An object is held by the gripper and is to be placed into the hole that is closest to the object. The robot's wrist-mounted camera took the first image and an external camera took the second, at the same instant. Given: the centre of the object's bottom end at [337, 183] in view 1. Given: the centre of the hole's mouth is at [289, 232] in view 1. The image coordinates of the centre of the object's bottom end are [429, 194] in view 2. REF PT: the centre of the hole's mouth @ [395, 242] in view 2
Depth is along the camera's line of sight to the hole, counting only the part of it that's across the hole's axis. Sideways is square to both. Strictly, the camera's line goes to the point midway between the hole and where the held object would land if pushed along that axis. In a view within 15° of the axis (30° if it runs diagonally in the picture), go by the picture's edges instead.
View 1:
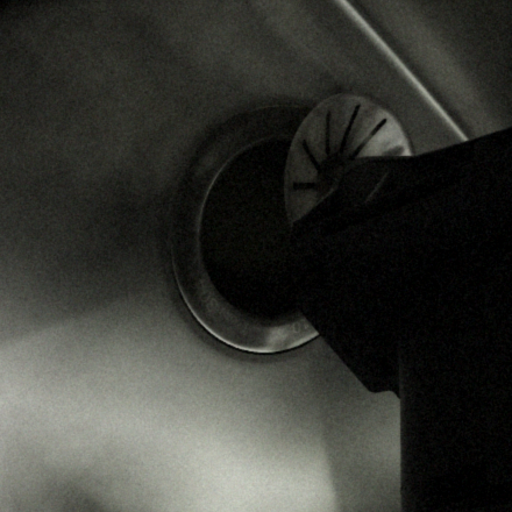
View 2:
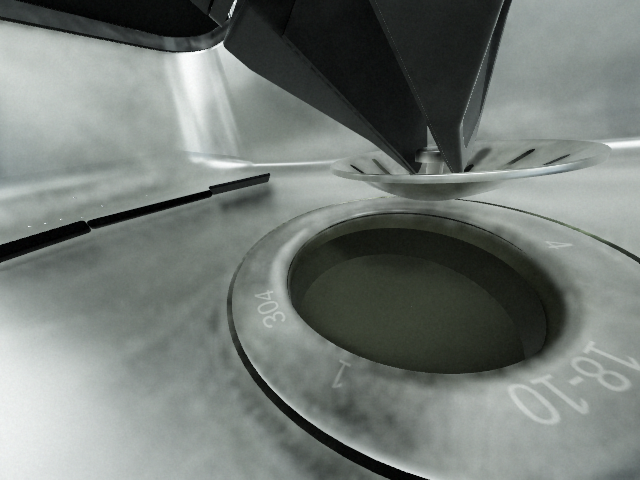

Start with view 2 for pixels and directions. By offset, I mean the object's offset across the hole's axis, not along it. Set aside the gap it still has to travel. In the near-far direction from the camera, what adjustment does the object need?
Move it nearer the camera.
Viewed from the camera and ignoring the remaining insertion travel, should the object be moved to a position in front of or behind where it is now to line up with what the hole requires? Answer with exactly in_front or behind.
in_front
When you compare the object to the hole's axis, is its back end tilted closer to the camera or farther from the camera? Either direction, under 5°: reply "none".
none
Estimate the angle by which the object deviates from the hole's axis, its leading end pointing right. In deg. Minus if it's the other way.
-1
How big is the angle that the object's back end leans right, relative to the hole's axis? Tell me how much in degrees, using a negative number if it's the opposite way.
1
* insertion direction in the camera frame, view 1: [-0.64, -0.08, 0.77]
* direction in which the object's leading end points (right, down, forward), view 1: [-0.65, -0.08, 0.76]
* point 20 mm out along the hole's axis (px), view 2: [398, 187]
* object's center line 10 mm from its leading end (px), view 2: [432, 170]
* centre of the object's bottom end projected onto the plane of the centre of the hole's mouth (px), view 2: [427, 213]
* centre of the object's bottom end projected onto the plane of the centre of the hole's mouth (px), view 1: [324, 183]
